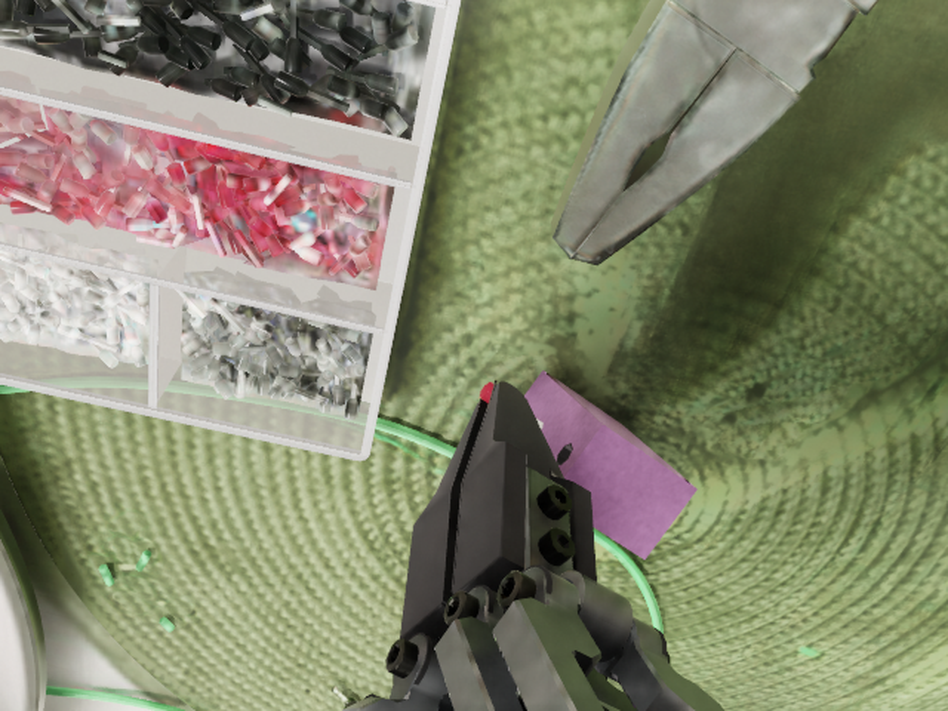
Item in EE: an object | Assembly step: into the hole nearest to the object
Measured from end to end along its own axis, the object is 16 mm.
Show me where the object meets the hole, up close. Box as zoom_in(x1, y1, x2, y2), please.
zoom_in(420, 360, 570, 510)
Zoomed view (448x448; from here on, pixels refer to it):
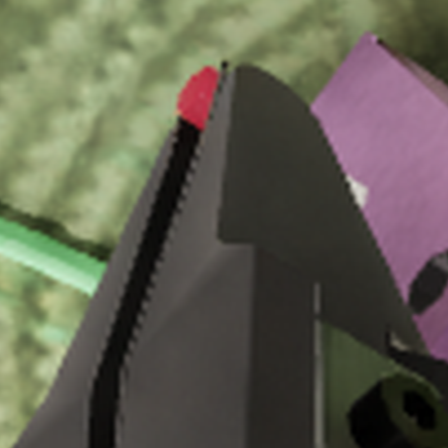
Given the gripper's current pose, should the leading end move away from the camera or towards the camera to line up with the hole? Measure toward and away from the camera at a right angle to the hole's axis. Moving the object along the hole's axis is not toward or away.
towards
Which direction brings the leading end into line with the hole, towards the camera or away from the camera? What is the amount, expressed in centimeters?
towards, 0.4 cm
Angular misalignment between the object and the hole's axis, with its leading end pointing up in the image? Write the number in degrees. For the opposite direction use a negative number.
-1
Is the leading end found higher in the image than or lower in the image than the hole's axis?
higher
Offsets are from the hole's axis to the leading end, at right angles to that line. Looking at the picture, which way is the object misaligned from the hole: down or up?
Up
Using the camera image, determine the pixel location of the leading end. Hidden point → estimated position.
(357, 204)
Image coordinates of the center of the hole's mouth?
(430, 282)
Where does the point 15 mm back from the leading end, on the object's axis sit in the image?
(196, 94)
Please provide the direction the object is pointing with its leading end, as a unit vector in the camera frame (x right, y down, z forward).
[0.78, 0.55, 0.29]
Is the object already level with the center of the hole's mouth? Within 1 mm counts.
no
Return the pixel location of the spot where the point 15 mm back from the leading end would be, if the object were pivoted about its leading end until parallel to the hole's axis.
(195, 96)
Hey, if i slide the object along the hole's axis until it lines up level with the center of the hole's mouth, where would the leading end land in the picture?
(423, 248)
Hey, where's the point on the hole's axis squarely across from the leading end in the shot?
(363, 238)
